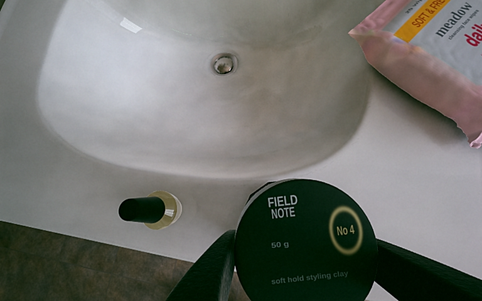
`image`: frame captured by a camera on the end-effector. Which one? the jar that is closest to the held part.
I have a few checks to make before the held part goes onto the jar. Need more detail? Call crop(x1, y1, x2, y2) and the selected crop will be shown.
crop(230, 121, 410, 301)
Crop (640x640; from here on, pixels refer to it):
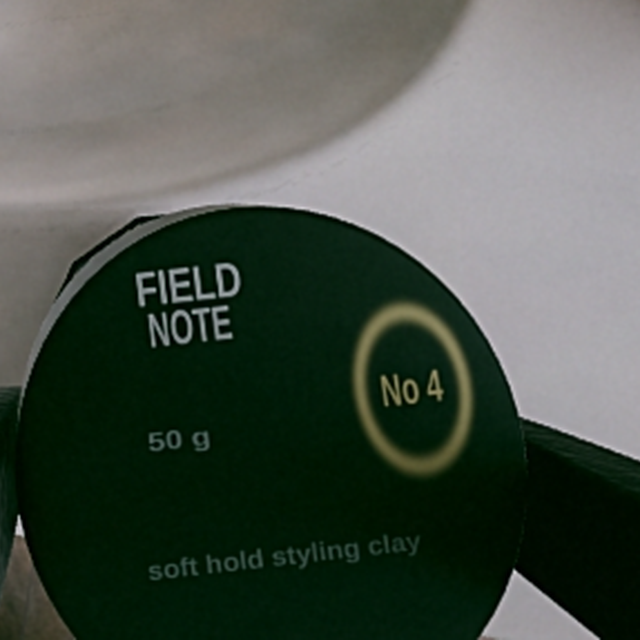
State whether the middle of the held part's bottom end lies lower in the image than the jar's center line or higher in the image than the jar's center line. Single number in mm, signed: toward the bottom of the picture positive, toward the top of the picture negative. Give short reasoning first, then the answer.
Leading end at (237, 424), jar at (194, 368)
Gap along the axis ≈ 29.7 mm
Pushed straight on, it lands at (220, 401)
Its miss has a component of 32.3 px toward the bottom of the picture
Scale that way ≈ 5.16 px/mm
Offset = 32.3 / 5.16 = 6.3 mm
So: 6.3
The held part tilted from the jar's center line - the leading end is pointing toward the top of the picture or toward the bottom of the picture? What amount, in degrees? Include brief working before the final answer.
Leading end at (237, 424)
10 mm back along its center line: (254, 444)
If it were straight, that would be at (245, 434)
The difference has a component of 9.6 px toward the bottom of the picture
At about 7.0 px/mm, that's 9.6 / 7.0 = 1.4 mm
Its rear end leans asin(1.4 / 10) = 8° that way, so its leading end points toward the top of the picture
So: up, 8 deg
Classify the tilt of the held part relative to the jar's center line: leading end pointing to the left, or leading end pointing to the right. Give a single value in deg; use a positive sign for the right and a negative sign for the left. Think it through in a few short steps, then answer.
Leading end at (237, 424)
10 mm back along its center line: (254, 444)
If it were straight, that would be at (245, 434)
The difference has a component of 8.2 px to the right
At about 6.66 px/mm, that's 8.2 / 6.66 = 1.2 mm
Its rear end leans asin(1.2 / 10) = 7° that way, so its leading end points to the left
So: -7
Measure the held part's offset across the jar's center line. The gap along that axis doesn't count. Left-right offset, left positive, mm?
-4.9 mm
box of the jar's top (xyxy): [39, 210, 360, 543]
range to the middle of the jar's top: 17.1 cm
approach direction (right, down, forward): [0.13, 0.24, 0.96]
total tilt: 11 deg
